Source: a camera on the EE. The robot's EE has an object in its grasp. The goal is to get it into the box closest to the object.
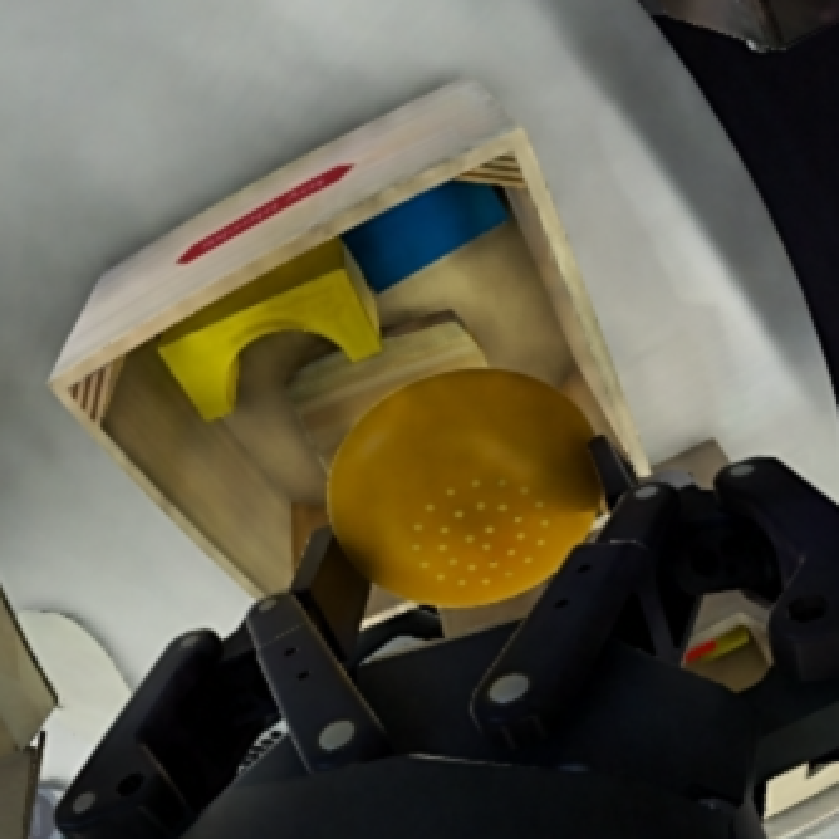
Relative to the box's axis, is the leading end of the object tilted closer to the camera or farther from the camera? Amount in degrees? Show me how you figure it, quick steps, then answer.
Leading end at (465, 485)
20 mm back along its center line: (480, 534)
If it were straight, that would be at (481, 541)
The difference has a component of 6.4 px closer to the camera
At about 2.79 px/mm, that's 6.4 / 2.79 = 2.3 mm
Its rear end leans asin(2.3 / 20) = 7° that way, so its leading end points farther from the camera
Final answer: 7 deg farther

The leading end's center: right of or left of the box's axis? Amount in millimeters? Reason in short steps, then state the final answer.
Leading end at (465, 485), box at (386, 452)
Gap along the axis ≈ 15.0 mm
Pushed straight in, it lands at (455, 448)
Its miss has a component of 68.3 px right
Scale that way ≈ 3.67 px/mm
Offset = 68.3 / 3.67 = 18.6 mm
Final answer: 18.6 mm right

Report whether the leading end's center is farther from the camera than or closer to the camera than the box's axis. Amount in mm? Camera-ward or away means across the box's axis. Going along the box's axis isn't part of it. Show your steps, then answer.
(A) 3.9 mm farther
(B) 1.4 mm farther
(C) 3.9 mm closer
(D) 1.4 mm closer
Leading end at (465, 485), box at (386, 452)
Gap along the axis ≈ 15.0 mm
Pushed straight in, it lands at (455, 448)
Its miss has a component of 10.9 px farther from the camera
Scale that way ≈ 2.79 px/mm
Offset = 10.9 / 2.79 = 3.9 mm
Final answer: A
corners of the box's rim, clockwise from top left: (64, 388), (512, 149), (647, 496), (313, 640)
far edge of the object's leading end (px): (483, 579)
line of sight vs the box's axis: 40 deg
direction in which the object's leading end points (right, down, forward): [-0.22, -0.47, 0.85]
